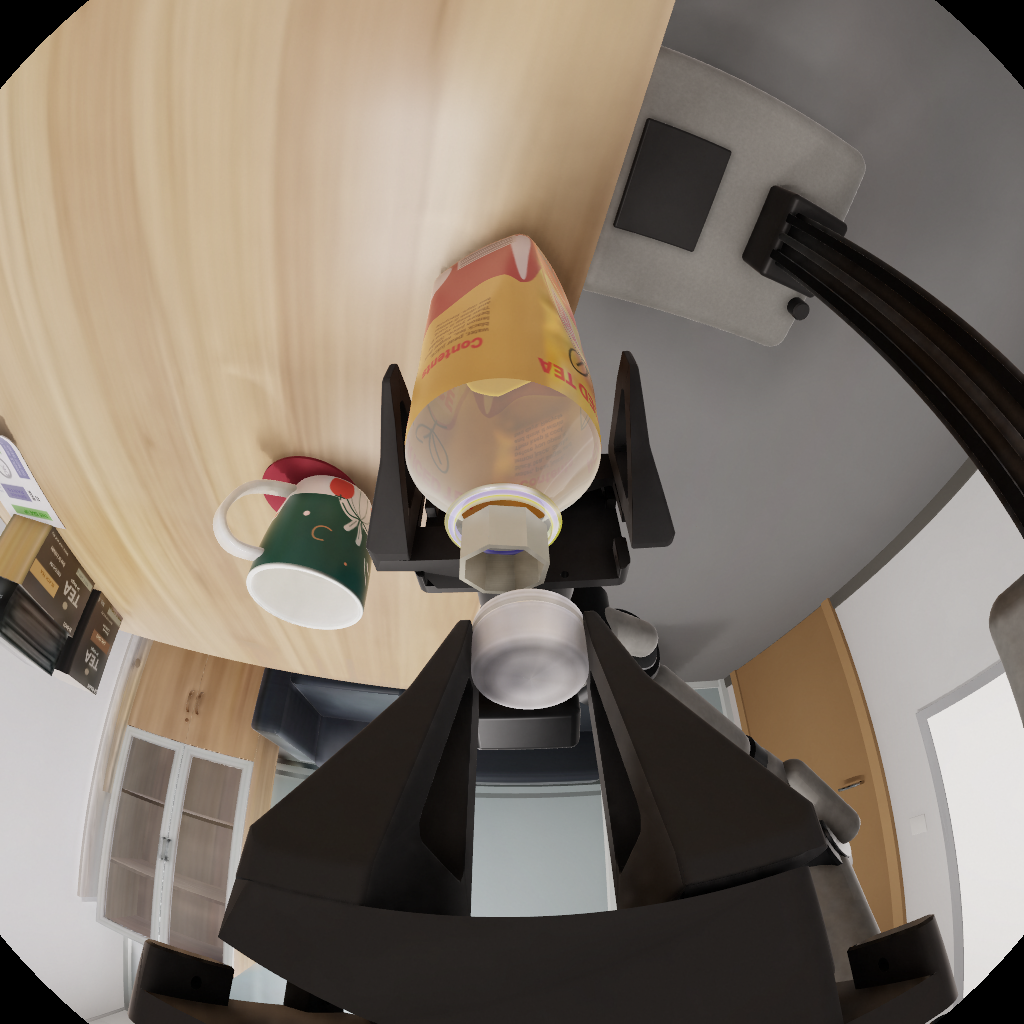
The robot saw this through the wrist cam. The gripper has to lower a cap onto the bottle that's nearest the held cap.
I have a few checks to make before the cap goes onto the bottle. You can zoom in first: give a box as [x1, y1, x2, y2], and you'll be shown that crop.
[390, 480, 650, 740]
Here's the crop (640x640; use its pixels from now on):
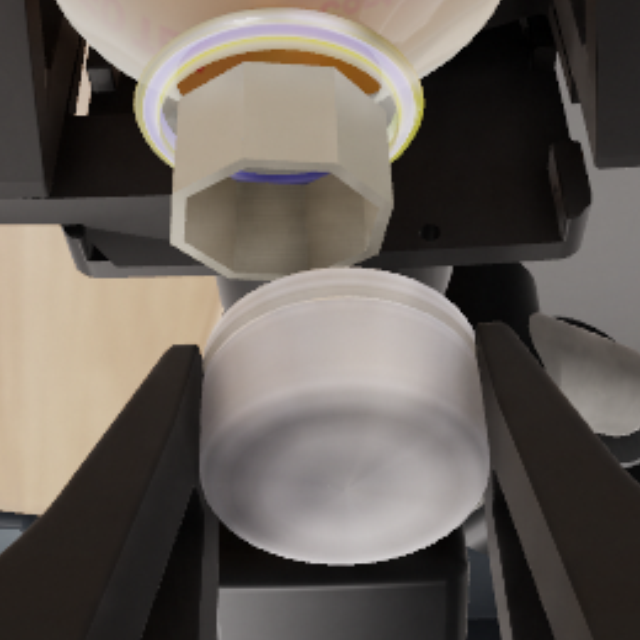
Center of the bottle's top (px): [279, 225]
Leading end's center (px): [341, 372]
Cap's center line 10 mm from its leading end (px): [344, 442]
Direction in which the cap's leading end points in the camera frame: [0.00, -0.51, 0.86]
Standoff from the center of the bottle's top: 0.0109 m
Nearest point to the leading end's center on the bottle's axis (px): [279, 318]
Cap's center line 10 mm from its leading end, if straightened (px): [344, 458]
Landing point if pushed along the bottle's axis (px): [338, 285]

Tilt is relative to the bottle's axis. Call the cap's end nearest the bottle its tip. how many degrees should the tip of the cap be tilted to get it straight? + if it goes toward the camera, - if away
+18°

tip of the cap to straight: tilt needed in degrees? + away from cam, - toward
-18°

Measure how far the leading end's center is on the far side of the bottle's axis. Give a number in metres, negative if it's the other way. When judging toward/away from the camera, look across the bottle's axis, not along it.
+0.0125
